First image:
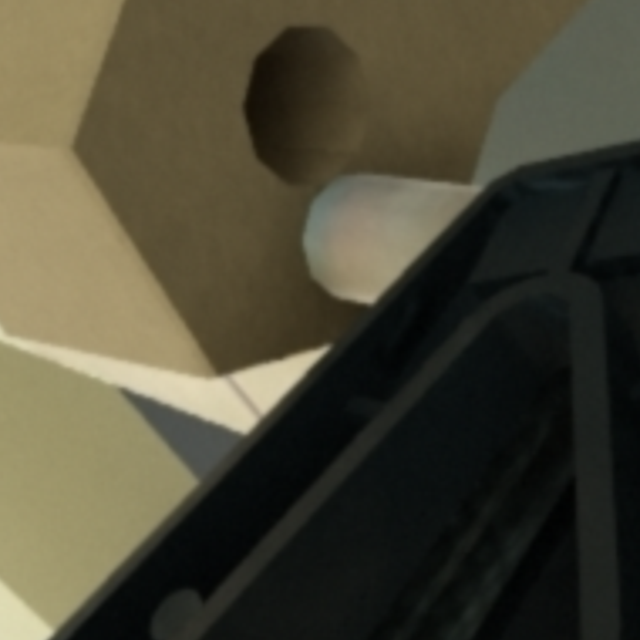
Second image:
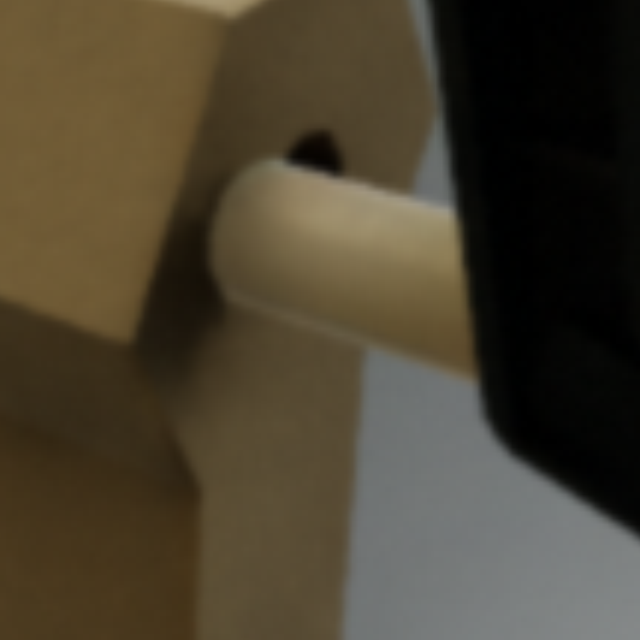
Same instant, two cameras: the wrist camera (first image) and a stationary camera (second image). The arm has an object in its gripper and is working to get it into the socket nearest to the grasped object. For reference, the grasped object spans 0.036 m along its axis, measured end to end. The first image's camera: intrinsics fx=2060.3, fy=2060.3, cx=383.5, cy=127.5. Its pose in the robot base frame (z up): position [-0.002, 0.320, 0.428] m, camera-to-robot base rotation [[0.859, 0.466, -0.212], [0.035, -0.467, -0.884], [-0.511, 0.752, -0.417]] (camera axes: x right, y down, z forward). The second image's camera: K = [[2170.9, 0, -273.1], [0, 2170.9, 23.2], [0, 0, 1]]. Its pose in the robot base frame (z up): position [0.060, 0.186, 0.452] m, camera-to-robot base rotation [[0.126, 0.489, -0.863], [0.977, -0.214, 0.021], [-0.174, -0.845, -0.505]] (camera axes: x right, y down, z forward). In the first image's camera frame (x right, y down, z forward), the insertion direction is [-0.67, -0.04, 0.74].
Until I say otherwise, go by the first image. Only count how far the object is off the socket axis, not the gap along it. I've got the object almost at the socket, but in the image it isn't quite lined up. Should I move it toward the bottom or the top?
top

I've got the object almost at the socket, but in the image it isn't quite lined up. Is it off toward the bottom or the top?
bottom

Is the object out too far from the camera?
Yes
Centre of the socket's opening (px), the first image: [308, 105]
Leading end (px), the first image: [343, 234]
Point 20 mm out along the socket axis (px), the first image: [563, 119]
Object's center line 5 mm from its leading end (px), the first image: [401, 242]
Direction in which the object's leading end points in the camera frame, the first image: [-0.66, -0.06, 0.75]
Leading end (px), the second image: [239, 226]
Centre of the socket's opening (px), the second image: [299, 214]
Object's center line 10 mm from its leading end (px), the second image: [425, 284]
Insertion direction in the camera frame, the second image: [-0.74, -0.23, 0.63]
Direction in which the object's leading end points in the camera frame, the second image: [-0.73, -0.21, 0.65]
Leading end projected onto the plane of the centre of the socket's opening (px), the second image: [229, 223]
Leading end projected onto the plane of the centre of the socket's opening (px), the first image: [337, 233]
